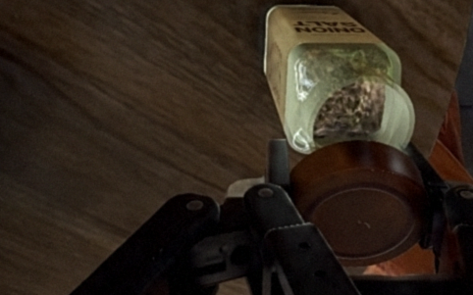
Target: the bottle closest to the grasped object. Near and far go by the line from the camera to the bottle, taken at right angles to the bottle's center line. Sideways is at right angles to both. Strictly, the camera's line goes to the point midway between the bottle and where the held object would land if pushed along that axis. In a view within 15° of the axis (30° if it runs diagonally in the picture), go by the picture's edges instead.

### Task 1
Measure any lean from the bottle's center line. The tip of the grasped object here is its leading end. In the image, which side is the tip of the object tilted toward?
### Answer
Right
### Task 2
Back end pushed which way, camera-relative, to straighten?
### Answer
Toward the camera.
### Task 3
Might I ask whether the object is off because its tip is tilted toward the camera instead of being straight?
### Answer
Yes
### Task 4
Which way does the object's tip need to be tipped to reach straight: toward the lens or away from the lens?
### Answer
Away from the lens, by 6.3°.
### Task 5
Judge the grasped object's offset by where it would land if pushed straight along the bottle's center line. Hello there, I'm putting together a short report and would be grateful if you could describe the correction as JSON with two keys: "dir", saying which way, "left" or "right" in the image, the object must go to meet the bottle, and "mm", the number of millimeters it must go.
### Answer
{"dir": "right", "mm": 13.5}
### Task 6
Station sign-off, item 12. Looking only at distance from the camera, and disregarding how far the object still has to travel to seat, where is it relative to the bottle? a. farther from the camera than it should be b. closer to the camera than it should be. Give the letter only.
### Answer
a
